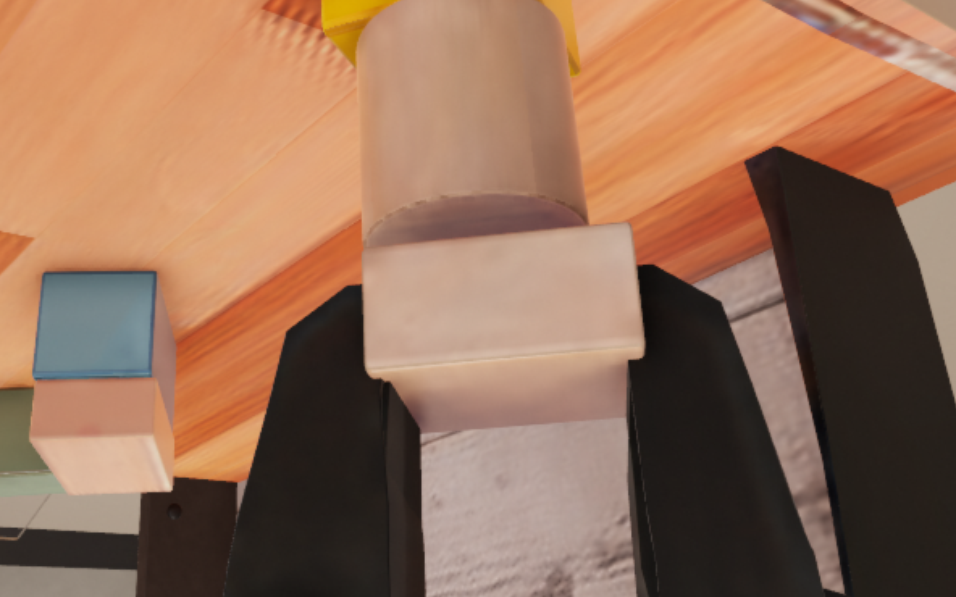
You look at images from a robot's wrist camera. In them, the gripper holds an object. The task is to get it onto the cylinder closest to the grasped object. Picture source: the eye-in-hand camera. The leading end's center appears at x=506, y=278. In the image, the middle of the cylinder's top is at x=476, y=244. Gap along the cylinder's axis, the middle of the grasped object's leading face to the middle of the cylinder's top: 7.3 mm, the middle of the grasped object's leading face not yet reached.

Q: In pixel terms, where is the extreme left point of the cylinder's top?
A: x=362, y=253

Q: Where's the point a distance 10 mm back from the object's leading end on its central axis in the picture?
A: x=512, y=358

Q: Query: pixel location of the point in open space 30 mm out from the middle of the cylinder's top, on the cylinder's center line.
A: x=495, y=478

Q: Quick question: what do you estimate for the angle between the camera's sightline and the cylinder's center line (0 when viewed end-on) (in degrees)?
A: 66

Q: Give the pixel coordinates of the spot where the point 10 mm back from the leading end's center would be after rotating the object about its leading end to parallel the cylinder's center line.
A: x=514, y=357

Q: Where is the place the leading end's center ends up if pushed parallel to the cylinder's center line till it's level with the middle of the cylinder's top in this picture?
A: x=501, y=224

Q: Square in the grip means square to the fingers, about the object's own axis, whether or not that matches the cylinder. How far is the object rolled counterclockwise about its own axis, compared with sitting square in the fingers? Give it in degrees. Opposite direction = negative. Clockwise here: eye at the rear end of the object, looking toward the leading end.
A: 1

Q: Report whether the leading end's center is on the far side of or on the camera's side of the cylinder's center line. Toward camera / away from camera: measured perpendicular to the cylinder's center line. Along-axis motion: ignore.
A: camera's side

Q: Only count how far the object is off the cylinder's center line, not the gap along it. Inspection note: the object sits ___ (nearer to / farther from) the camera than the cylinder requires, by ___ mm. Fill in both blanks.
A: Nearer to, 5.3 mm

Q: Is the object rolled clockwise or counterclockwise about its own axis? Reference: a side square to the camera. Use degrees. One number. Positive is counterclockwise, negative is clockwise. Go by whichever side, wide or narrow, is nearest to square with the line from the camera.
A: 4

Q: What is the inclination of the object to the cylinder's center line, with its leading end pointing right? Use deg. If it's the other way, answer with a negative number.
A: 1
